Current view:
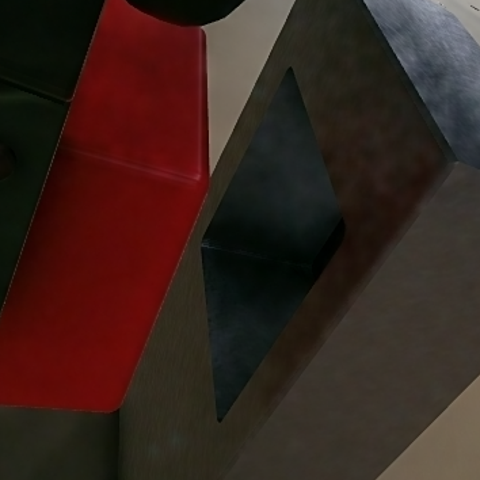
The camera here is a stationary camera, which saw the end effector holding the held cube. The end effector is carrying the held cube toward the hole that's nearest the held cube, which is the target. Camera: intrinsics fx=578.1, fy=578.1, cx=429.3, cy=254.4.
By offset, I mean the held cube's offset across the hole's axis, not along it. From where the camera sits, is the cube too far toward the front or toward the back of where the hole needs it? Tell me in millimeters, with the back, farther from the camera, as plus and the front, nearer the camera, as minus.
-3 mm
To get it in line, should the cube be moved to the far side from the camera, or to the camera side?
To the far side from the camera, 3 mm.
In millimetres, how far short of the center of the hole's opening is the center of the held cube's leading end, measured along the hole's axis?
18 mm
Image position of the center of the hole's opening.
[255, 238]
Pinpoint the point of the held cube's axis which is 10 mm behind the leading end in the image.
[101, 197]
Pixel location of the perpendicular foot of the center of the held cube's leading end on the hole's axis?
[160, 217]
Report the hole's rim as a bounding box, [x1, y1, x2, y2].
[200, 63, 348, 427]
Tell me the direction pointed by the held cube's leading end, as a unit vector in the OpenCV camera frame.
[0.82, 0.21, 0.53]
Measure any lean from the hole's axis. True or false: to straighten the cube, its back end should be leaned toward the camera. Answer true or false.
true
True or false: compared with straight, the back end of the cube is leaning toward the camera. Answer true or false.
false
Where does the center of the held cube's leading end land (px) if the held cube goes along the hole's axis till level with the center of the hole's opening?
[262, 234]
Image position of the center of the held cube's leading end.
[166, 212]
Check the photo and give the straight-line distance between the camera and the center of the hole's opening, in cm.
11.8 cm
